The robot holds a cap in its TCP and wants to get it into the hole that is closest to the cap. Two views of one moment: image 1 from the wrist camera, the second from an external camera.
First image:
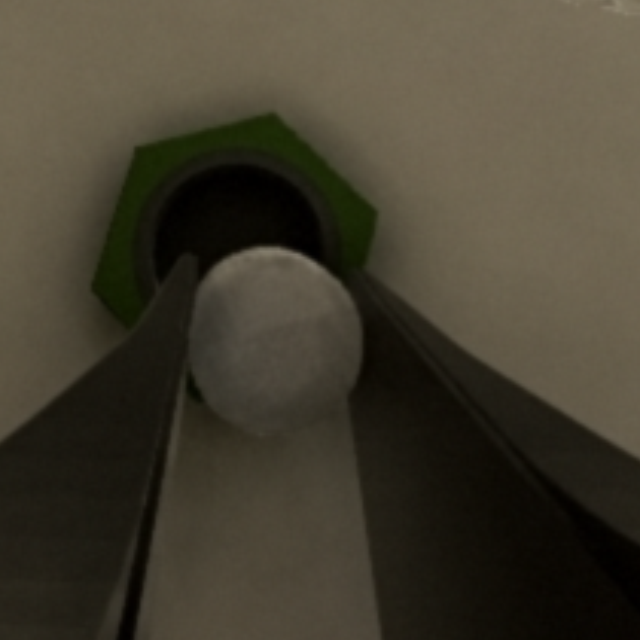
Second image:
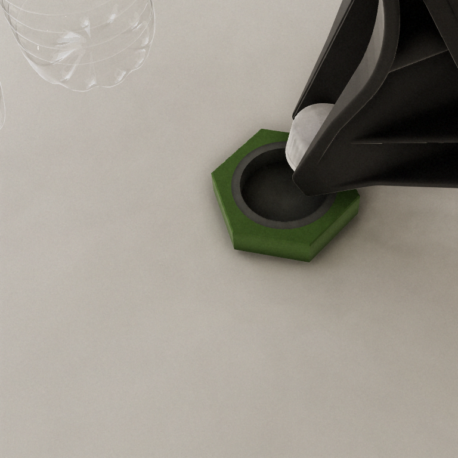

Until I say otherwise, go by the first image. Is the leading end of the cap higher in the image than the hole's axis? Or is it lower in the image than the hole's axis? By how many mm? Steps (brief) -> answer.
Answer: Leading end at [267, 328], hole at [237, 249]
Gap along the axis ≈ 9.6 mm
Pushed straight in, it lands at [264, 328]
Its miss has a component of 78.9 px toward the bottom of the picture
Scale that way ≈ 5.33 px/mm
Offset = 78.9 / 5.33 = 14.8 mm
Answer: lower, 14.8 mm
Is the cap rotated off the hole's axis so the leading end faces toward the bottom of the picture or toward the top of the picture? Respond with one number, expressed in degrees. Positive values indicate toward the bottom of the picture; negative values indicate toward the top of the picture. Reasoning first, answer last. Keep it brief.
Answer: Leading end at [267, 328]
10 mm back along its center line: [274, 340]
If it were straight, that would be at [270, 328]
The difference has a component of 12.0 px toward the bottom of the picture
At about 6.41 px/mm, that's 12.0 / 6.41 = 1.9 mm
Its upper end leans asin(1.9 / 10) = 11° that way, so its leading end points toward the top of the picture
Answer: -11
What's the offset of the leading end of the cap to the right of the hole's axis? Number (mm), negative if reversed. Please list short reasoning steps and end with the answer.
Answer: Leading end at [267, 328], hole at [237, 249]
Gap along the axis ≈ 9.6 mm
Pushed straight in, it lands at [264, 328]
Its miss has a component of 27.5 px right
Scale that way ≈ 5.19 px/mm
Offset = 27.5 / 5.19 = 5.3 mm
Answer: 5.3
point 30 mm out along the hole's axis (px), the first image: [239, 229]
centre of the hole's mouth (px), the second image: [284, 183]
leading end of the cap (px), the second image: [322, 155]
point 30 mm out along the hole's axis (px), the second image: [283, 135]
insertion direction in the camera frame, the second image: [0.06, 0.53, 0.85]
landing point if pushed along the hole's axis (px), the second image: [321, 170]
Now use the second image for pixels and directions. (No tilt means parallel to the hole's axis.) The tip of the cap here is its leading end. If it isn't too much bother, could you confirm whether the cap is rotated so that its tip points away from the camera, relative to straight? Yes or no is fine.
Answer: No
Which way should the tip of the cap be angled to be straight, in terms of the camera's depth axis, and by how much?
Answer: Away from the camera, 4°
